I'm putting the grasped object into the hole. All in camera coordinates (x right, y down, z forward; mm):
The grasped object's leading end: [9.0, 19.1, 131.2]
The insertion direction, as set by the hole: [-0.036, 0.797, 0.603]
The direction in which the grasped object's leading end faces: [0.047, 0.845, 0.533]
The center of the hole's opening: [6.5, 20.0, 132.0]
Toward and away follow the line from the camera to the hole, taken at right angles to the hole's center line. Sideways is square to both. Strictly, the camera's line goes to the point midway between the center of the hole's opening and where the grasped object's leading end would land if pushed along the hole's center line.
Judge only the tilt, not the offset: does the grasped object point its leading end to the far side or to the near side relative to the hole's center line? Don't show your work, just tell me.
Near side
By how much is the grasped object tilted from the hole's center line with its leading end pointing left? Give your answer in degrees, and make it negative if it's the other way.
-5.3
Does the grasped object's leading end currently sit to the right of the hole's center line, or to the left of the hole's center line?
Right
